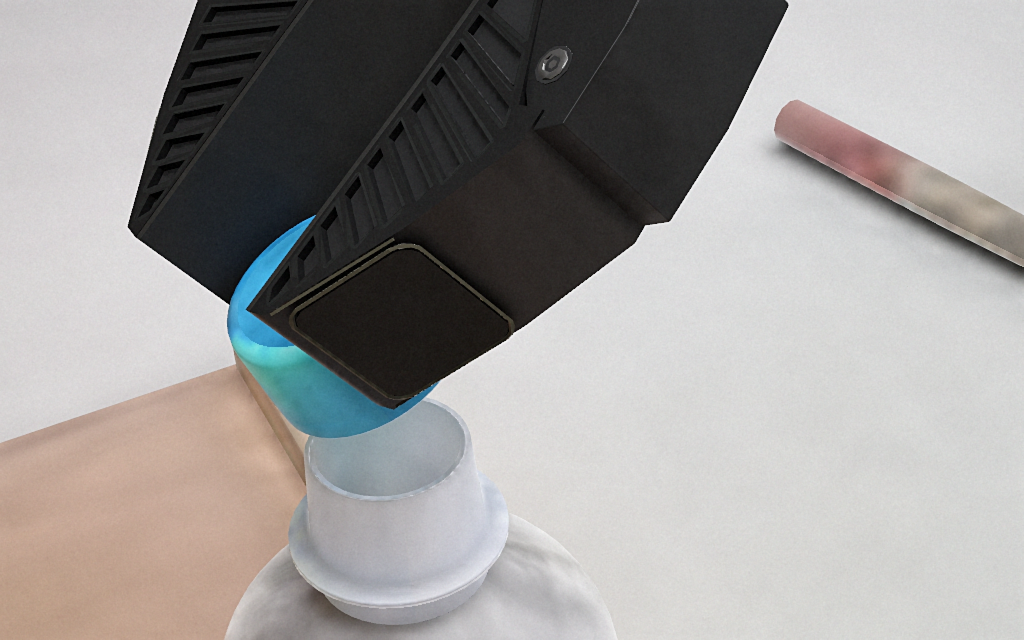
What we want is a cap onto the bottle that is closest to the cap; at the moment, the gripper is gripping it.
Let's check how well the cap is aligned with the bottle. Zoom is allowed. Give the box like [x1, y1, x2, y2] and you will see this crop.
[220, 300, 560, 640]
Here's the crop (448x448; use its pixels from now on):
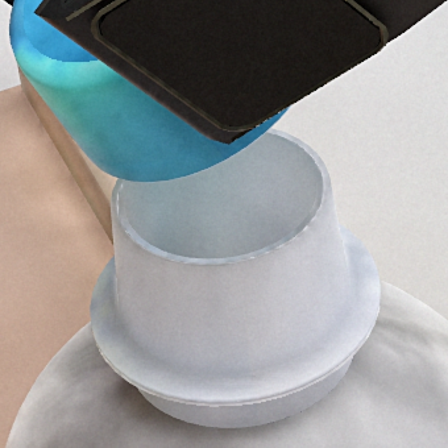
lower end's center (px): [202, 73]
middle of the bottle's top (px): [220, 193]
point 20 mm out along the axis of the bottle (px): [201, 54]
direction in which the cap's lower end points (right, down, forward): [0.45, 0.64, 0.62]
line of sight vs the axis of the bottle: 50°
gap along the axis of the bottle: 0.0159 m
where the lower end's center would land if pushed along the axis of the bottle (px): [217, 183]
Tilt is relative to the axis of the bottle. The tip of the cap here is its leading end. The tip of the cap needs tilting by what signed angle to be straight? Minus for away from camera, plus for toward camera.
+2°
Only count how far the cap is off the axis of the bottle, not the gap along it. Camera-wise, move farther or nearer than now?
Nearer
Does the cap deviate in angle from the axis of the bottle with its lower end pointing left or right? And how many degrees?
right, 23°
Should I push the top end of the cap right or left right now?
Right
